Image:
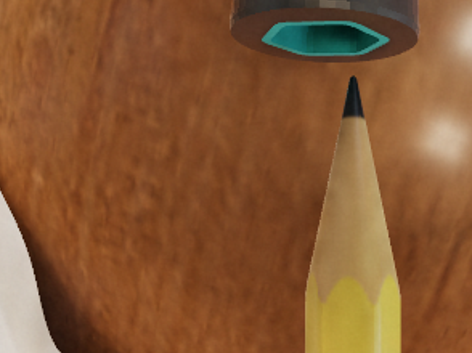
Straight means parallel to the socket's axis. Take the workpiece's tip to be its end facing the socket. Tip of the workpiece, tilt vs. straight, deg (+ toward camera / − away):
-9.9°
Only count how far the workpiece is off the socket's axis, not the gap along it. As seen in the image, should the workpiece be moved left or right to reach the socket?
Left
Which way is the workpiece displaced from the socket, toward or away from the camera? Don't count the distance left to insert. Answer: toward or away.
away
